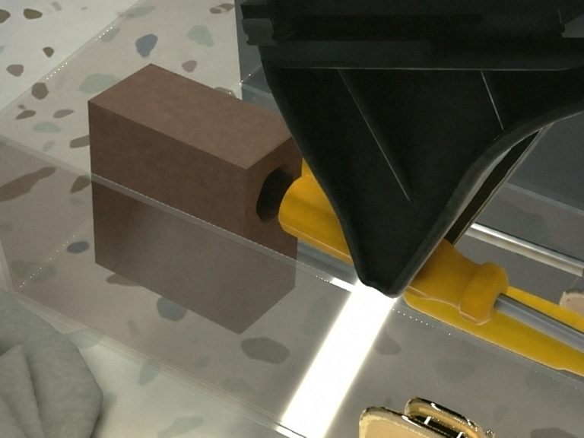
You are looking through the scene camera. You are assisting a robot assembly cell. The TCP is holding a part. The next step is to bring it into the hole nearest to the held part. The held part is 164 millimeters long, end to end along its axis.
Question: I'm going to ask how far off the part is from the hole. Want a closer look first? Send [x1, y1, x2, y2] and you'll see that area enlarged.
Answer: [150, 40, 480, 370]
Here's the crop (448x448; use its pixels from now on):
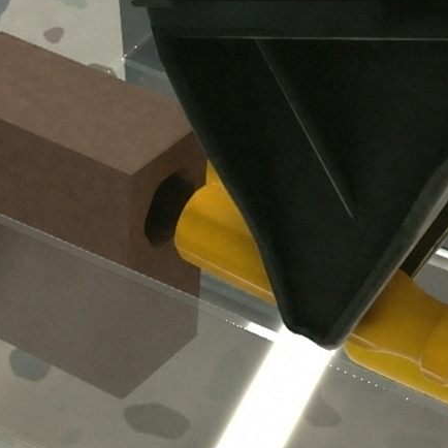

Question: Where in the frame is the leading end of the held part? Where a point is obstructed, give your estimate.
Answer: (193, 217)

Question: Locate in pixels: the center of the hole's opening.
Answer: (169, 208)

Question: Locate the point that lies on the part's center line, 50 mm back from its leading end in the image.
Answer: (394, 315)

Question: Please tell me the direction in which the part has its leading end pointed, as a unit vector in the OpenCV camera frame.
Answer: [-0.82, -0.40, 0.41]

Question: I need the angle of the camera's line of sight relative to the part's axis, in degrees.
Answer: 65°

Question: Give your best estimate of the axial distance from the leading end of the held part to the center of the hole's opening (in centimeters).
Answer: 0.82 cm

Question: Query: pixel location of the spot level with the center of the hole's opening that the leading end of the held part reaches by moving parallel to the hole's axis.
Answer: (162, 204)

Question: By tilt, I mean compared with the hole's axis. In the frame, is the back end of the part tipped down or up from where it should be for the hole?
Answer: down

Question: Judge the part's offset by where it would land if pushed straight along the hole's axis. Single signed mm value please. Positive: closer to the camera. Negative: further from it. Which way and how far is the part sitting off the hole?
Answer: 3.7

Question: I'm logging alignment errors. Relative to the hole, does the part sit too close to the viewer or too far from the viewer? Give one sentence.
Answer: It sits too close to the viewer.

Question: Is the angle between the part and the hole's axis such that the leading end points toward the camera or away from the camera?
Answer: toward
